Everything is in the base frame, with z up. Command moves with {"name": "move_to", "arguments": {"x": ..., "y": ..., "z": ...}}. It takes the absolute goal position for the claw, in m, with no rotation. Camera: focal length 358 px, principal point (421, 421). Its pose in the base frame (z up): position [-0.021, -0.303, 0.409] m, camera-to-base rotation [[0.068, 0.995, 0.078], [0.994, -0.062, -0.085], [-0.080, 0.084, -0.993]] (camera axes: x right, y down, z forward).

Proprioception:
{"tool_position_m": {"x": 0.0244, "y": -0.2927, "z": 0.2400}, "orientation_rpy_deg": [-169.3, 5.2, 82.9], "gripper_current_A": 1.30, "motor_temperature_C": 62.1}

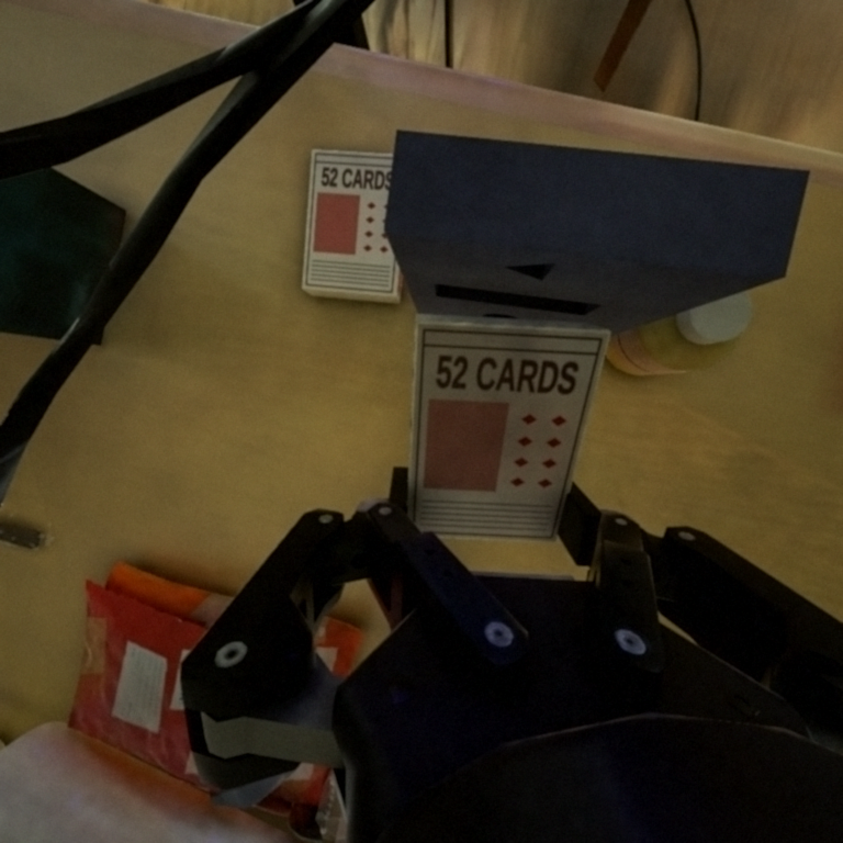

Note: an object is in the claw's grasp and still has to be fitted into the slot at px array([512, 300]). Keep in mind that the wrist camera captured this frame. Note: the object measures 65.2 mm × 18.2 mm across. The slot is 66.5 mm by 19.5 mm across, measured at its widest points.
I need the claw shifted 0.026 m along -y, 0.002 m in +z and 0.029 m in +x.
{"name": "move_to", "arguments": {"x": 0.0534, "y": -0.3187, "z": 0.2420}}
